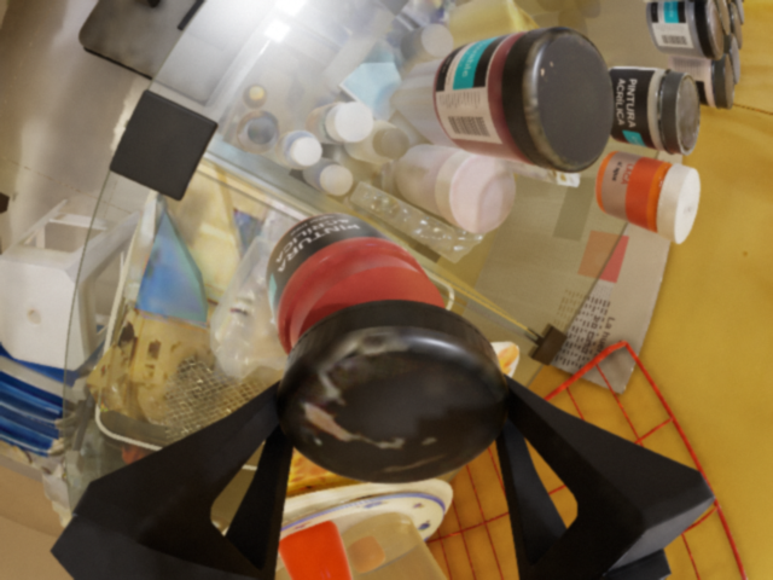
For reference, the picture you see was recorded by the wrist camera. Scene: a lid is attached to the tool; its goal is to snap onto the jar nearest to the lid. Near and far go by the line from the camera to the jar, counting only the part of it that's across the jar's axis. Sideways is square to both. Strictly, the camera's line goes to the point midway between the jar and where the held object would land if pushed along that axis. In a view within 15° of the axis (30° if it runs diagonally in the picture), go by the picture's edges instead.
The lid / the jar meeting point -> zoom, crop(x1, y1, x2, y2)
crop(120, 160, 540, 580)
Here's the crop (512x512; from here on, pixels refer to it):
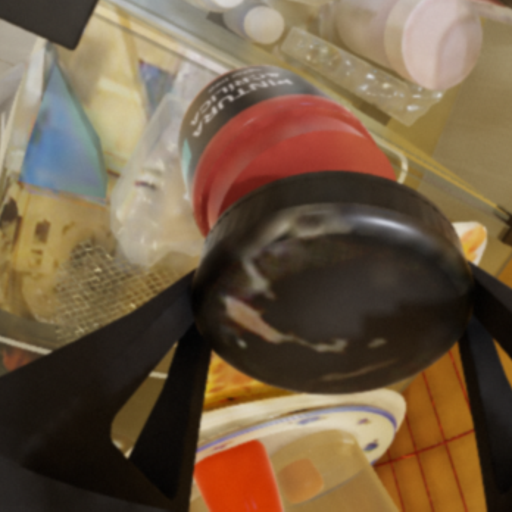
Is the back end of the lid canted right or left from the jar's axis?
Left
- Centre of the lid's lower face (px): (332, 285)
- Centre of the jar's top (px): (313, 222)
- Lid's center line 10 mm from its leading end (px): (333, 314)
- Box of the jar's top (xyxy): [214, 129, 397, 297]
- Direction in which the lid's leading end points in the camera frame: [0.00, -0.47, 0.88]
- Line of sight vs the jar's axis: 41°
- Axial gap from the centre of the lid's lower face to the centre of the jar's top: 26.2 mm
